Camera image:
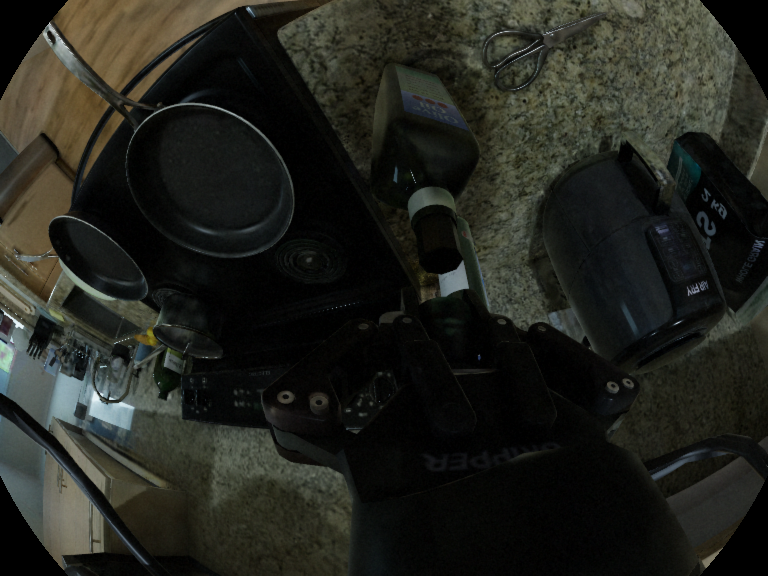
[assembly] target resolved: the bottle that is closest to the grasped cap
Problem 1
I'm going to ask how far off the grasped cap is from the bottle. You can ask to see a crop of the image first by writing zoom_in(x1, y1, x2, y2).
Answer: zoom_in(330, 220, 540, 430)
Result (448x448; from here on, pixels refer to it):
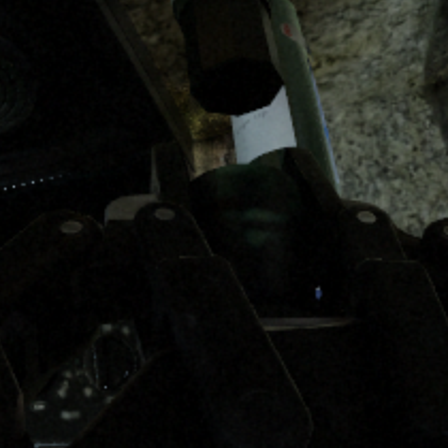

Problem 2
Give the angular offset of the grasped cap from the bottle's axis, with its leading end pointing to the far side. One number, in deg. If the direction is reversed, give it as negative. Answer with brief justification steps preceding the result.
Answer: Leading end at (239, 201)
20 mm back along its center line: (246, 271)
If it were straight, that would be at (248, 275)
The difference has a component of 3.6 px to the near side
At about 1.58 px/mm, that's 3.6 / 1.58 = 2.3 mm
Its back end leans asin(2.3 / 20) = 7° that way, so its leading end points to the far side
=> 7

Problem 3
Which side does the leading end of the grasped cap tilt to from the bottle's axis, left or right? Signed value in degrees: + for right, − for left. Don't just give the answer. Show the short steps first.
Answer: Leading end at (239, 201)
20 mm back along its center line: (246, 271)
If it were straight, that would be at (248, 275)
The difference has a component of 0.6 px left
At about 4.28 px/mm, that's 0.6 / 4.28 = 0.1 mm
Its back end leans asin(0.1 / 20) = 0° that way
=> 0

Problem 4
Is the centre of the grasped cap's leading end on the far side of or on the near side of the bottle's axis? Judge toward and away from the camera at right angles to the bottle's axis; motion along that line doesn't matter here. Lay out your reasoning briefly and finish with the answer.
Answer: Leading end at (239, 201), bottle at (237, 88)
Gap along the axis ≈ 30.2 mm
Pushed straight on, it lands at (226, 105)
Its miss has a component of 15.8 px to the far side
Scale that way ≈ 2.27 px/mm
Offset = 15.8 / 2.27 = 7.0 mm
=> Far side

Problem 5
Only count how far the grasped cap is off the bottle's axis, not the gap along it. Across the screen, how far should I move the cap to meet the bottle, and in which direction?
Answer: 3.8 mm to the right

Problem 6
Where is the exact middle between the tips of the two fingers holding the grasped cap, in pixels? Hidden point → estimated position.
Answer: (228, 178)

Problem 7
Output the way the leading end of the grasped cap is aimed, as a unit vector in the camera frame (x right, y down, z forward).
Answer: [0.02, -0.76, 0.65]
